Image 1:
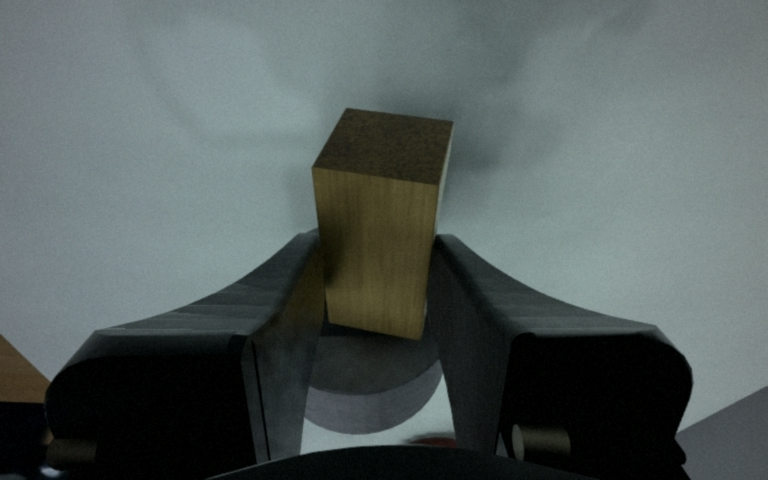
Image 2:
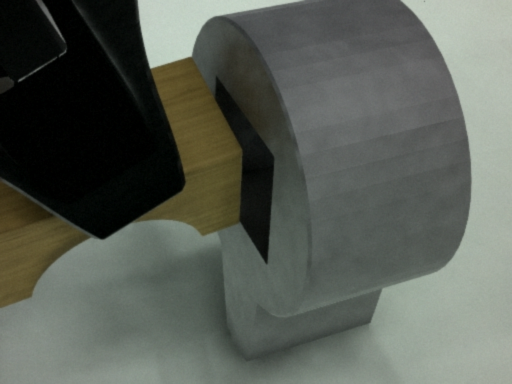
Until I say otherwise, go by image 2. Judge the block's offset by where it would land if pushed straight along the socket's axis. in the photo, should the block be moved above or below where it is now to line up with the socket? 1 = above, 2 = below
2
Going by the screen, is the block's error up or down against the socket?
The error is up on the screen.
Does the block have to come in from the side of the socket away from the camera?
Yes
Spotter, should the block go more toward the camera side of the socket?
Yes
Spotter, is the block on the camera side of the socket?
No
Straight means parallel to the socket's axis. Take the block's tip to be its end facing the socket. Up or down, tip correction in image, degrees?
Down 5°
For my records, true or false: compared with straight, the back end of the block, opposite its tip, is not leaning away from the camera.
False
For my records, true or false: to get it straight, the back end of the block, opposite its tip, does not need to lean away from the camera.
True
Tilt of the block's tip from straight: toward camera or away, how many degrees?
Toward, 4°
